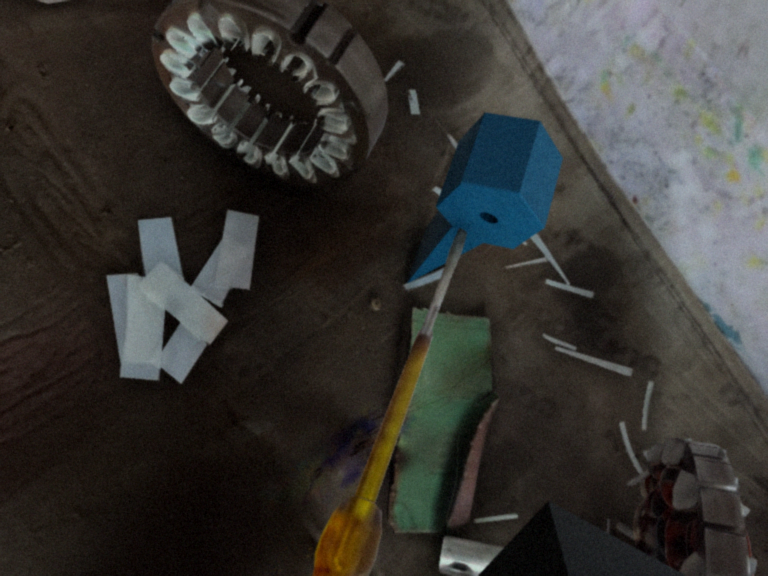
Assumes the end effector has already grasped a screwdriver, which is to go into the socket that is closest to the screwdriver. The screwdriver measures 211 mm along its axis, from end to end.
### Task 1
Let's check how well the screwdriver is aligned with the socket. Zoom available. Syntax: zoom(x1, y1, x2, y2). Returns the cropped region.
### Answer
zoom(420, 200, 520, 300)
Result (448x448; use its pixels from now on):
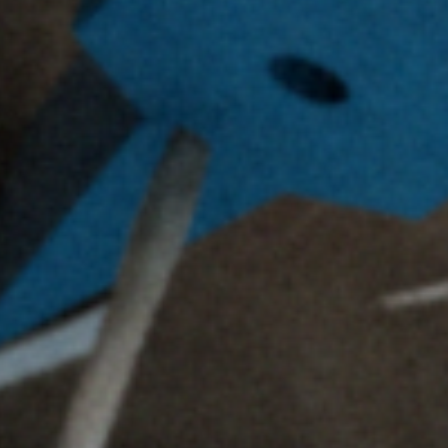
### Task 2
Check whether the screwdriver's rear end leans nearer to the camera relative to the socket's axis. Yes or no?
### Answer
Yes
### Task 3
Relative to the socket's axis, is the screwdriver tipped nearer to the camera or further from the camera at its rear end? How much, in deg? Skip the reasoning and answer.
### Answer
Nearer, 5 degrees
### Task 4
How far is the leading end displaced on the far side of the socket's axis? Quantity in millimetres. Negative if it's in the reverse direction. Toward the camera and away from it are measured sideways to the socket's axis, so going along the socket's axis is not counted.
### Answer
8.8
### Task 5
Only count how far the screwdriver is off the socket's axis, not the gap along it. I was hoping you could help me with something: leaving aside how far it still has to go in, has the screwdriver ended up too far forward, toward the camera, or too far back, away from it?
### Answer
back
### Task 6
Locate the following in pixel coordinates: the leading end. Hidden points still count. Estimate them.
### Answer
(194, 134)
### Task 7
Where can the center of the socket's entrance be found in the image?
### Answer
(307, 80)
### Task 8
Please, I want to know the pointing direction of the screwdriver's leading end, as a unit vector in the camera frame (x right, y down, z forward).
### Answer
[0.34, -0.79, 0.51]
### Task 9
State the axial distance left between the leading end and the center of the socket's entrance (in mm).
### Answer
2.8 mm
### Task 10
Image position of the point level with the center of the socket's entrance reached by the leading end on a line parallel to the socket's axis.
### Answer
(202, 108)
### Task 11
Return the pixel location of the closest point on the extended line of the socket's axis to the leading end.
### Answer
(299, 106)
